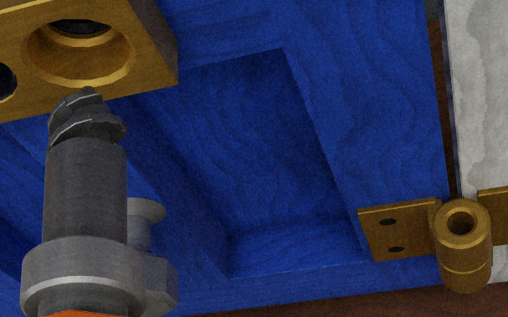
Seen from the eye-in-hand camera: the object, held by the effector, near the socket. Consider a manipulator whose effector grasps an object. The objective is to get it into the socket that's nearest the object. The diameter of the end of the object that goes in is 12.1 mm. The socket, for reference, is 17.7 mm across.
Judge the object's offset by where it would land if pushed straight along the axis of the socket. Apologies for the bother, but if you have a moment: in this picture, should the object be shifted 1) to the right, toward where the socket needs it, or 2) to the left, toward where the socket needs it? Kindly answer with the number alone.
2
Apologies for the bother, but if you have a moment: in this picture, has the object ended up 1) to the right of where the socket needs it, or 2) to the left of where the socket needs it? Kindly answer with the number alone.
1
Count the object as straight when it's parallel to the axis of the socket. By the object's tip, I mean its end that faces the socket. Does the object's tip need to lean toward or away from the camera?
It needs to lean toward the camera.
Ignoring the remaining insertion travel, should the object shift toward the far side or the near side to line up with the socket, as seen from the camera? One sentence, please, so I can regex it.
It should shift toward the far side.
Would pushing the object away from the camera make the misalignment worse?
No
